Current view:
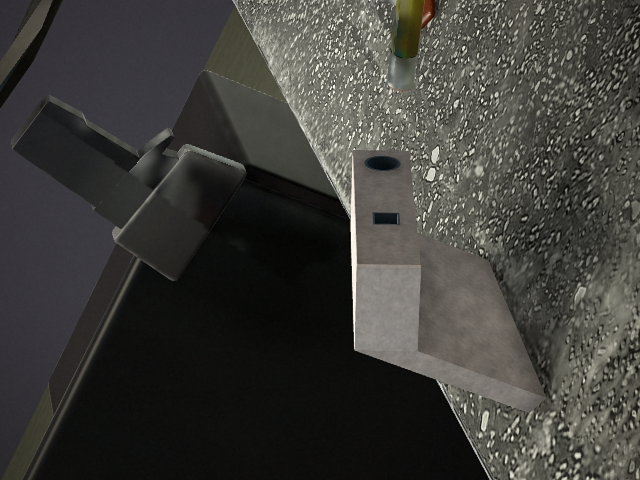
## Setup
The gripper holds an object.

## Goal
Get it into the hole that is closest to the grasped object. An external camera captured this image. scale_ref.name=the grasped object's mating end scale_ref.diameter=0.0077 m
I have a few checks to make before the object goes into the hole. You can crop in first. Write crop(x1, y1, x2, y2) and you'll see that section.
crop(290, 0, 550, 260)
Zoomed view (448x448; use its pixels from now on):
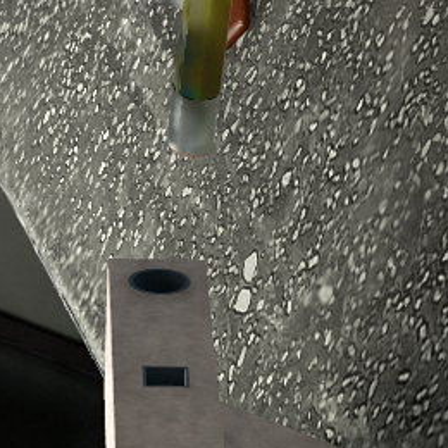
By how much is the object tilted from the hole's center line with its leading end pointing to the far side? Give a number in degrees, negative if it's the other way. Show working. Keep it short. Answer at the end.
If it were straight, the object would be seen about 67° from end-on
It's seen about 58° from end-on
Its tail end leans 67 - 58 = 9° to the near side, so its leading end points to the far side
=> 9
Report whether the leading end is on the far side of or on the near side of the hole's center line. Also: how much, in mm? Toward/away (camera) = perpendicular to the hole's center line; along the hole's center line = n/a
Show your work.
Leading end at (189,150), hole at (159,281)
Gap along the axis ≈ 22.7 mm
Pushed straight in, it lands at (184,278)
Its miss has a component of 3.8 px to the far side
Scale that way ≈ 2.59 px/mm
Offset = 3.8 / 2.59 = 1.5 mm
=> Far side, 1.5 mm
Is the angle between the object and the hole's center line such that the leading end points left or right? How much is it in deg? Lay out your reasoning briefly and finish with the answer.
Leading end at (189,150)
20 mm back along its center line: (203,42)
If it were straight, that would be at (193,33)
The difference has a component of 9.8 px right
At about 6.36 px/mm, that's 9.8 / 6.36 = 1.5 mm
Its tail end leans asin(1.5 / 20) = 4° that way, so its leading end points left
=> Left, 4 deg
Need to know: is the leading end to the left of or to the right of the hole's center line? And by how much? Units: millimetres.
Right, 4.2 mm
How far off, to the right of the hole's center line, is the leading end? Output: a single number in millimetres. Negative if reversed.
4.2
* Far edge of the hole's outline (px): (159,270)
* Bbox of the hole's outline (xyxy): [132, 270, 185, 292]
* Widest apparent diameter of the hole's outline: 53 px
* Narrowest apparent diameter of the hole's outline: 23 px
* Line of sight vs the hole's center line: 65 deg
